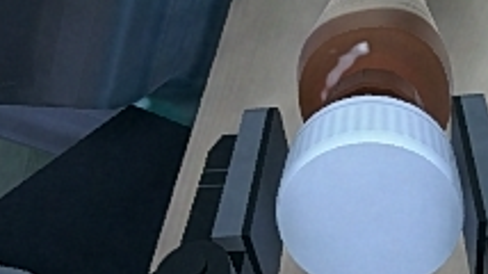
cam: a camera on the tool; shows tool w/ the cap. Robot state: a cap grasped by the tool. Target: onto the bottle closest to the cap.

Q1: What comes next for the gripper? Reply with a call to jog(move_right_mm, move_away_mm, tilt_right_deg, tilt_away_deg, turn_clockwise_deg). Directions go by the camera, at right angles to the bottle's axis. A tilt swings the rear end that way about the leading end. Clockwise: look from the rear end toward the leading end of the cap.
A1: jog(-0.4, 6.2, -1, -7, 0)
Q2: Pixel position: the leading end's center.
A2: (371, 169)
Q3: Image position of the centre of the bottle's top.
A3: (372, 135)
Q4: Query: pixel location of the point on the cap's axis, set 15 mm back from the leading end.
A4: (370, 206)
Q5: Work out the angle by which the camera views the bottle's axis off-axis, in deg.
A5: 20°
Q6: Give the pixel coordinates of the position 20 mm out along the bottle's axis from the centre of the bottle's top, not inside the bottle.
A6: (370, 161)
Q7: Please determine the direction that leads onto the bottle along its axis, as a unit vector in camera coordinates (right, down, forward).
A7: [0.01, -0.34, 0.94]
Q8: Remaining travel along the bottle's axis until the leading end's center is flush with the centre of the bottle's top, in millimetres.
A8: 39 mm
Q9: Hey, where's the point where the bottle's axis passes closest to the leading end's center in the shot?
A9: (367, 193)
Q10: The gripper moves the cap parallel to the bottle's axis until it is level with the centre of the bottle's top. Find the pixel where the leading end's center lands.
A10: (375, 115)
